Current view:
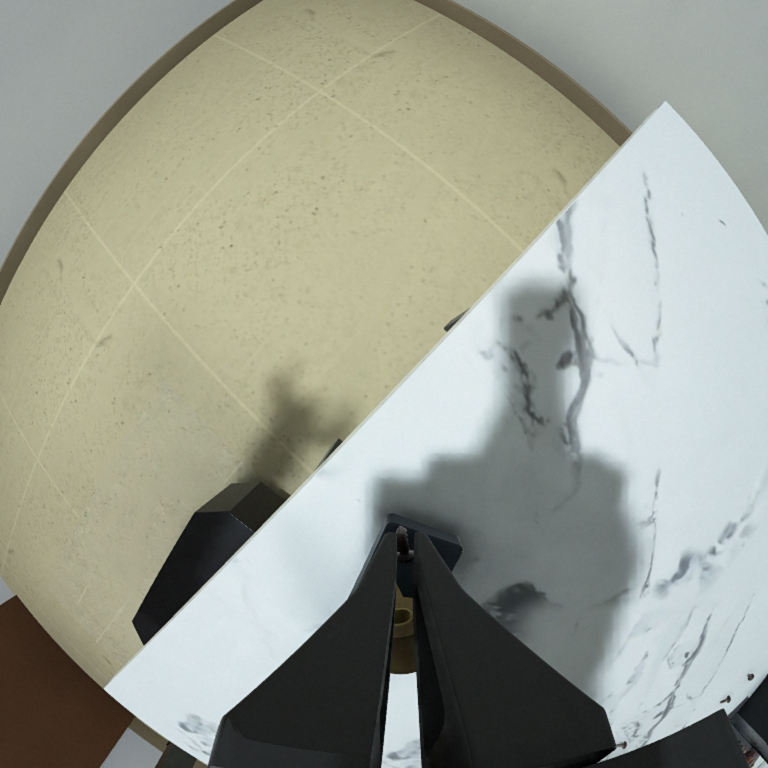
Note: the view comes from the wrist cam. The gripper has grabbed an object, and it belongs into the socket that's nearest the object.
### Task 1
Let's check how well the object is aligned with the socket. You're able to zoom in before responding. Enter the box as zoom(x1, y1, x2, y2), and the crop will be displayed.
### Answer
zoom(320, 490, 490, 660)
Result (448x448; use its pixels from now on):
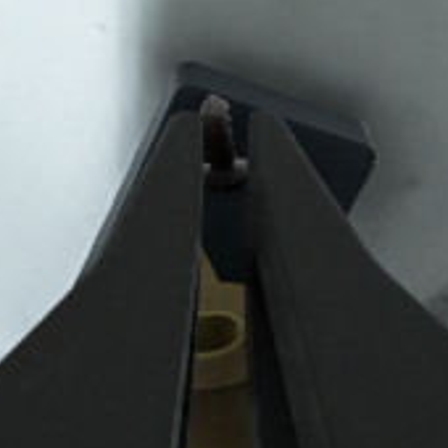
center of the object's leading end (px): (226, 187)
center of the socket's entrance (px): (206, 332)
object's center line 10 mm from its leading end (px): (214, 106)
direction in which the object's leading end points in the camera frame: [0.14, 0.99, -0.04]
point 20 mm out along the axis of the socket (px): (187, 203)
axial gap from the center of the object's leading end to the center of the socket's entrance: 23.9 mm
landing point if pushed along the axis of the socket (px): (247, 347)
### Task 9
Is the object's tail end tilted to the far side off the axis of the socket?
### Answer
yes
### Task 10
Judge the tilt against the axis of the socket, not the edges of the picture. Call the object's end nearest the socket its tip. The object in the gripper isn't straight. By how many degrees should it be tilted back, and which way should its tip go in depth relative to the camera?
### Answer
6°, tip away from the camera
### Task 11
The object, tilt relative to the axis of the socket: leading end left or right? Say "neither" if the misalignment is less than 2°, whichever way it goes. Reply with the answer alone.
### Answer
neither
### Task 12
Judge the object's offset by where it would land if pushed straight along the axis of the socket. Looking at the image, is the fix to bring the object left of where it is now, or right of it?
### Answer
The fix is to bring it left.
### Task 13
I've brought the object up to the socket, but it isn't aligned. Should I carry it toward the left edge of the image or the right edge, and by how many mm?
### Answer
The left edge, 4.6 mm
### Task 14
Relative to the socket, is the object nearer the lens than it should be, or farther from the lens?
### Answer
Nearer
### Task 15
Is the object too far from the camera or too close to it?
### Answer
Too close to the camera, by 4.2 mm.
